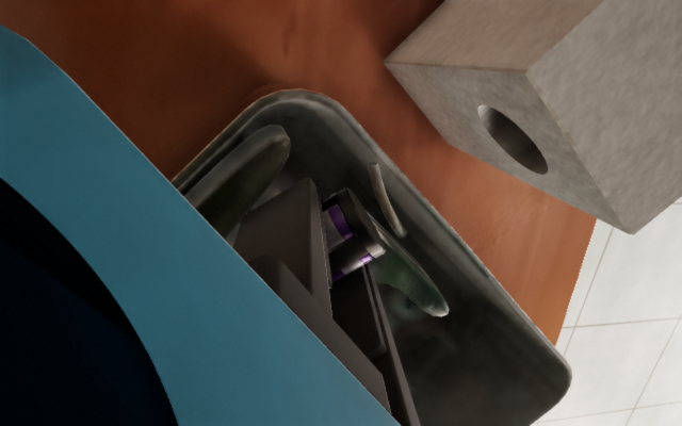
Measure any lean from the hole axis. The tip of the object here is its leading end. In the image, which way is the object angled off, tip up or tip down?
Tip down
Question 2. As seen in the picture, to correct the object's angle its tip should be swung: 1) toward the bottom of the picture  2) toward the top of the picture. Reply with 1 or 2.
2
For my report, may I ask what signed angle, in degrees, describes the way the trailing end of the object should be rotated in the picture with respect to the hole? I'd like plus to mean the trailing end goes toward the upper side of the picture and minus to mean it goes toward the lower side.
-11°
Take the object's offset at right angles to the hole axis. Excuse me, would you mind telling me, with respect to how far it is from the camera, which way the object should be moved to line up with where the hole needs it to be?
Nearer the camera
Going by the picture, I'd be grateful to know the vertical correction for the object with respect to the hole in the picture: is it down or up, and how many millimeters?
Down, 10.3 mm
